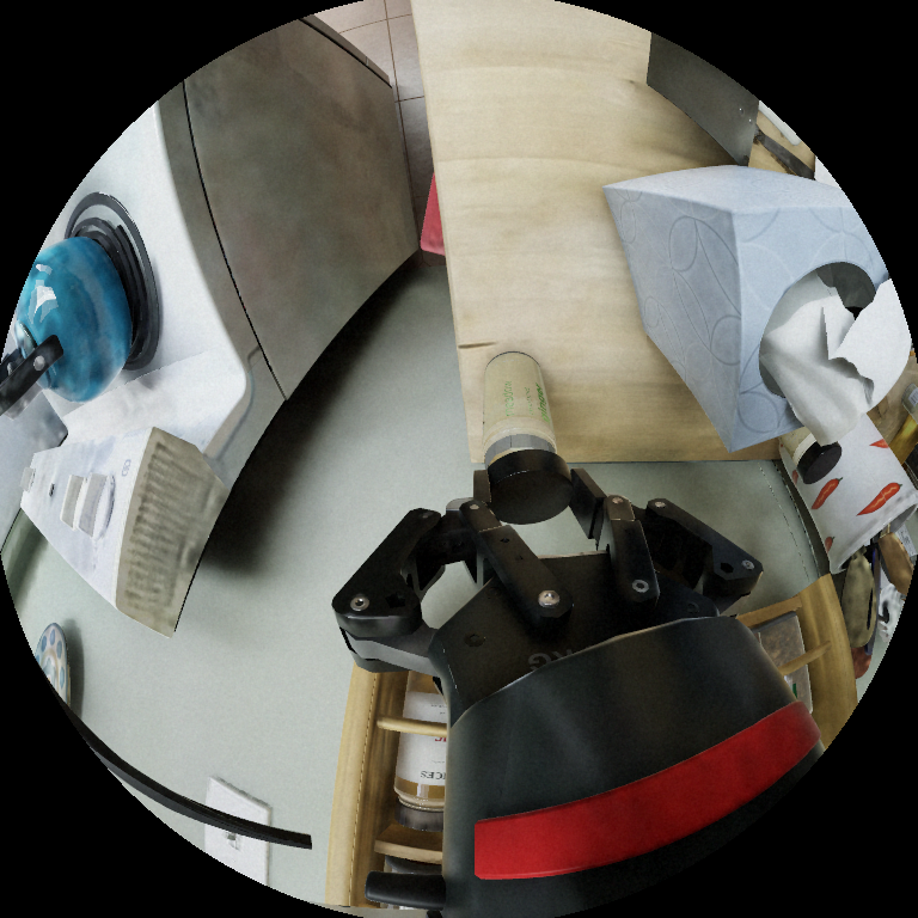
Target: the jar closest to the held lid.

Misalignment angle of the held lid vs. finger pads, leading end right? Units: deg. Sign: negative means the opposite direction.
0

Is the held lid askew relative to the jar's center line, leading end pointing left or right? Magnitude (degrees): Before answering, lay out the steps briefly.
Leading end at (526, 480)
10 mm back along its center line: (528, 494)
If it were straight, that would be at (527, 494)
The difference has a component of 1.4 px right
At about 1.87 px/mm, that's 1.4 / 1.87 = 0.7 mm
Its tail end leans asin(0.7 / 10) = 4° that way, so its leading end points left
So: left, 4°

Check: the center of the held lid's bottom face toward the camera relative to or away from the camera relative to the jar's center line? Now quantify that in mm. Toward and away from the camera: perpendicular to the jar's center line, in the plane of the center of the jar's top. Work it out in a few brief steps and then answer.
Leading end at (526, 480), jar at (521, 471)
Gap along the axis ≈ 9.8 mm
Pushed straight on, it lands at (525, 466)
Its miss has a component of 4.0 px toward the camera
Scale that way ≈ 1.13 px/mm
Offset = 4.0 / 1.13 = 3.5 mm
So: toward, 3.5 mm
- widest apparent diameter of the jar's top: 72 px
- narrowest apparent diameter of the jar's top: 47 px
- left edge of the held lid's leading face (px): (482, 485)
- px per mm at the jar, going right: 1.7
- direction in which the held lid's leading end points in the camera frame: [0.01, -0.72, 0.69]
